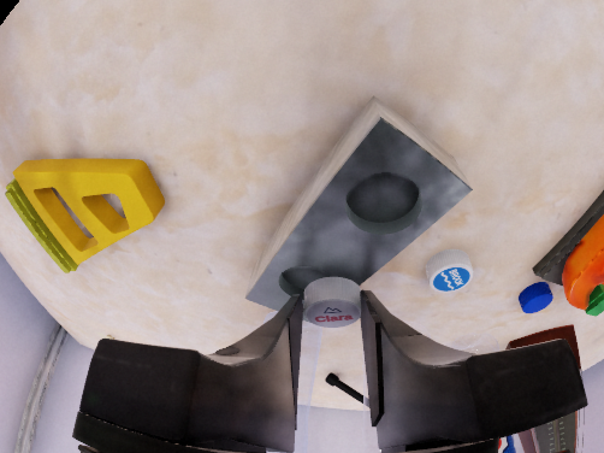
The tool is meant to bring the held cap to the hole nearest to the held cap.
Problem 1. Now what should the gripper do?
Swing the held cap's back end 4° left, pivoting on its leading end. Move the held cap 14.3 mm left and 0.9 mm closer to the camera. Then guide it straight in.
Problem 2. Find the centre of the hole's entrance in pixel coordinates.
(306, 284)
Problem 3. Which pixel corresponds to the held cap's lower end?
(332, 294)
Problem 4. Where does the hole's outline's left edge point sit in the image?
(278, 281)
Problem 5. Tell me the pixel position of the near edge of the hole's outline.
(307, 266)
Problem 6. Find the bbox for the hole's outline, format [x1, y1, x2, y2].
[278, 266, 335, 300]
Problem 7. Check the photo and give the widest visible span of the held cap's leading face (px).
57 px
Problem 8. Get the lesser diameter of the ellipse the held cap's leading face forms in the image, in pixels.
32 px
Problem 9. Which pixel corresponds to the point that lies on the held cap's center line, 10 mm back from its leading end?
(333, 310)
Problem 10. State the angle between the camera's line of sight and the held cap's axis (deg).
56°
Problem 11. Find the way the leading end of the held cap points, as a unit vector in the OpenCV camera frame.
[-0.02, -0.75, 0.66]
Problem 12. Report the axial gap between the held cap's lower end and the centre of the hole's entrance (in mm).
4.1 mm
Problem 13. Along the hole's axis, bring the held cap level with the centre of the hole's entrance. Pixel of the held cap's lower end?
(333, 288)
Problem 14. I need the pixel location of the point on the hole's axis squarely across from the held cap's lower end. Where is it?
(306, 290)
